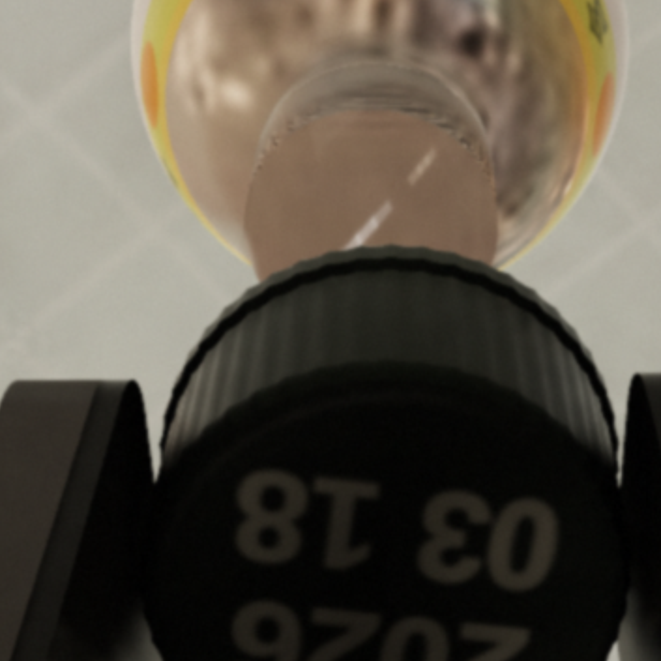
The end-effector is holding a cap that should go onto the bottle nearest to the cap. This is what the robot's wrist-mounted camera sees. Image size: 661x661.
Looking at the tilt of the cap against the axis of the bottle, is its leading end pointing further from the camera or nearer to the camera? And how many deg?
further, 2 degrees

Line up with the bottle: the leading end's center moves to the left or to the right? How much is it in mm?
left, 2 mm

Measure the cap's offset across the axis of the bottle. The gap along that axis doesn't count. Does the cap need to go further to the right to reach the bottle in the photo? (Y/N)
N

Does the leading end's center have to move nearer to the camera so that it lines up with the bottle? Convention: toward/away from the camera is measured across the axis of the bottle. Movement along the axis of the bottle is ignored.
no

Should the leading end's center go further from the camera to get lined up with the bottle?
yes
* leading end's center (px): (391, 451)
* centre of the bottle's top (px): (371, 230)
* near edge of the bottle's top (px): (374, 107)
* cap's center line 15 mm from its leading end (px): (388, 578)
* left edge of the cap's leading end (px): (164, 446)
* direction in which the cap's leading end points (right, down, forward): [-0.04, -0.36, 0.93]

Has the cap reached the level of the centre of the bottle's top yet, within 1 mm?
no
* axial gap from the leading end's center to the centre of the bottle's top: 46 mm
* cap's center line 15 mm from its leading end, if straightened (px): (389, 587)
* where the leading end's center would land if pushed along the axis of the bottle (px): (394, 202)
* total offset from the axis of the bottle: 4 mm
